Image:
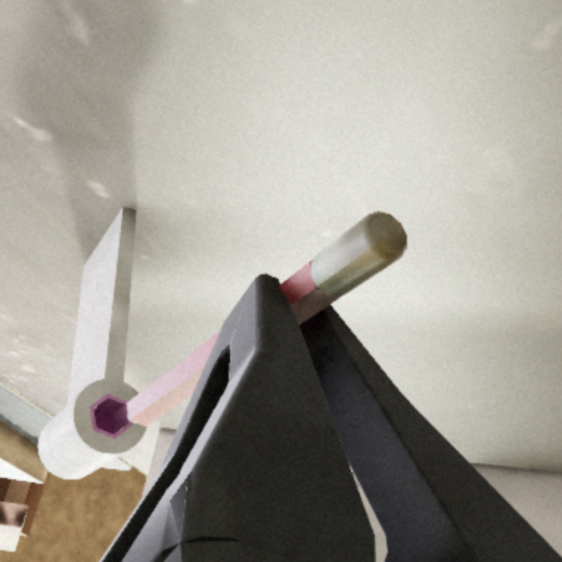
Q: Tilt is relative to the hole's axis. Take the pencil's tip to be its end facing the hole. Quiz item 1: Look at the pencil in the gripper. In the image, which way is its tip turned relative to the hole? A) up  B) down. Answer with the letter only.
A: B

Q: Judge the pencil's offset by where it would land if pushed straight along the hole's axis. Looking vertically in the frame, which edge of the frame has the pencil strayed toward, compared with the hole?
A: The bottom edge

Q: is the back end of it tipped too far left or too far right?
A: right
